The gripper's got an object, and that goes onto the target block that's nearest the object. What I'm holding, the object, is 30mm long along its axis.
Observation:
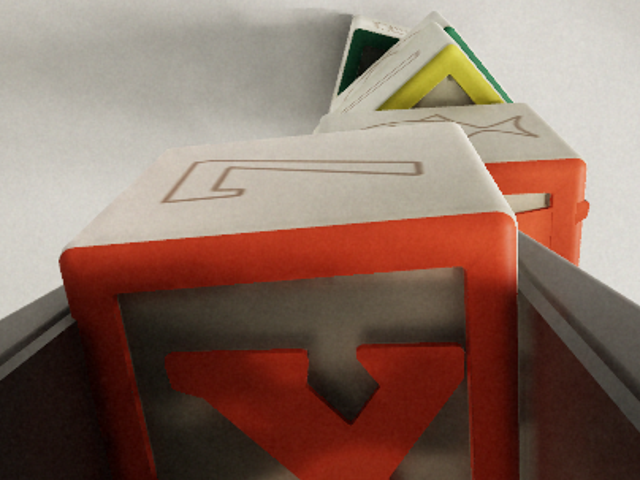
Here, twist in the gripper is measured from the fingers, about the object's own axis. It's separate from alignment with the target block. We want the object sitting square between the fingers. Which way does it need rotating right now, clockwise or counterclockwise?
It needs rotating clockwise, by 2°.
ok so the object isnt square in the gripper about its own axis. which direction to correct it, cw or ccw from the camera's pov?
cw
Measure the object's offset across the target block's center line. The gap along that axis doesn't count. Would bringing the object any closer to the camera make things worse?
Yes
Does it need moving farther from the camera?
Yes.
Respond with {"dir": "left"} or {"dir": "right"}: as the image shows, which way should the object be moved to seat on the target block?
{"dir": "right"}
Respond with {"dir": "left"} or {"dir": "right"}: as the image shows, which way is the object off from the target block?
{"dir": "left"}
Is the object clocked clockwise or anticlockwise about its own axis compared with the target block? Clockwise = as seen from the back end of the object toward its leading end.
anticlockwise
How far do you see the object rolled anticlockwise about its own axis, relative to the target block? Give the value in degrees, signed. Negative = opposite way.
3
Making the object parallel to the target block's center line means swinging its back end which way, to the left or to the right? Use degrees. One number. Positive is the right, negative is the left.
0
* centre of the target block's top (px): (448,291)
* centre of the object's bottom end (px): (324,271)
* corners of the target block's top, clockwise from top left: (308,170), (594,157), (573,399), (324,405)
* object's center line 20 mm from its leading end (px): (313,362)
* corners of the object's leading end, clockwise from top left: (161,146), (461,117), (471,383), (209,401)
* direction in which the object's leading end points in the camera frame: [0.05, -0.38, 0.92]
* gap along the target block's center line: 5.8 mm
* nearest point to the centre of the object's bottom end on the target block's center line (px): (454,314)
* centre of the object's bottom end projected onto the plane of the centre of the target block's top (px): (326,250)
